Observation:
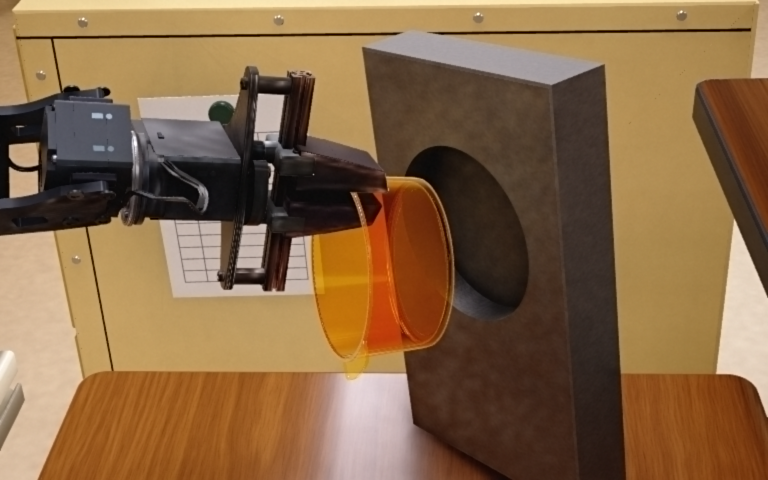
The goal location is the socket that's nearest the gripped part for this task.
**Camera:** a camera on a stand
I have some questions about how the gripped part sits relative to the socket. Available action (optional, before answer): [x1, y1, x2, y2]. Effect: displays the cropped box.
[290, 90, 630, 430]
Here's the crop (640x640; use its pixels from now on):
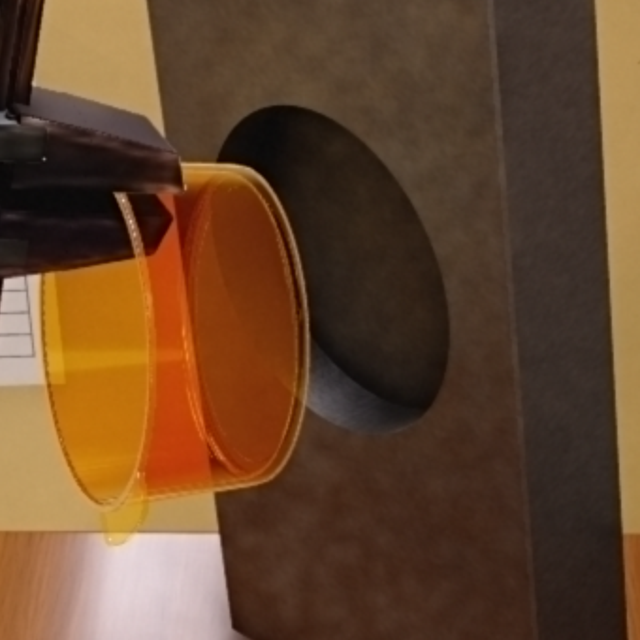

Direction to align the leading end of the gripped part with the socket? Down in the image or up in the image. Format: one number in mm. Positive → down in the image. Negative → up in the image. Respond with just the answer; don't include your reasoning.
-3.5

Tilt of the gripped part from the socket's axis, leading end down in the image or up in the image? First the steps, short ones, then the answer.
Leading end at [246, 324]
30 mm back along its center line: [131, 332]
If it were straight, that would be at [151, 369]
The difference has a component of 42.2 px up in the image
At about 4.19 px/mm, that's 42.2 / 4.19 = 10.1 mm
Its back end leans asin(10.1 / 30) = 20° that way, so its leading end points down in the image
=> down

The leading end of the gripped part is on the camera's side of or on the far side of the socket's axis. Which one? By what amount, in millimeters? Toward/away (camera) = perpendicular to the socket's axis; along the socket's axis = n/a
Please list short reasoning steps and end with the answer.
Leading end at [246, 324], socket at [323, 272]
Gap along the axis ≈ 21.2 mm
Pushed straight in, it lands at [310, 294]
Its miss has a component of 20.9 px away from the camera
Scale that way ≈ 2.35 px/mm
Offset = 20.9 / 2.35 = 8.9 mm
=> far side, 8.9 mm

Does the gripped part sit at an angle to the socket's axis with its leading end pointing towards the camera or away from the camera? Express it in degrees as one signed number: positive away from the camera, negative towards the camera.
-10

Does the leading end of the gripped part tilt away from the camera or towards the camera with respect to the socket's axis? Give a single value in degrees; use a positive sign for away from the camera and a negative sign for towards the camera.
-10

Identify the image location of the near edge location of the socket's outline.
[423, 225]

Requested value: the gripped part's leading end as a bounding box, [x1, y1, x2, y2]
[190, 165, 311, 482]

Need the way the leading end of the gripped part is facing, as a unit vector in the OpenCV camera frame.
[0.94, -0.06, 0.35]

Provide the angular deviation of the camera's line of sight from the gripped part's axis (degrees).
68°

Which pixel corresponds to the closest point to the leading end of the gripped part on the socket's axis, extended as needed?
[259, 302]

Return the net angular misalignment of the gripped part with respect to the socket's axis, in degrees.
22°

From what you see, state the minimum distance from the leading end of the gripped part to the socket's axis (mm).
9.6 mm
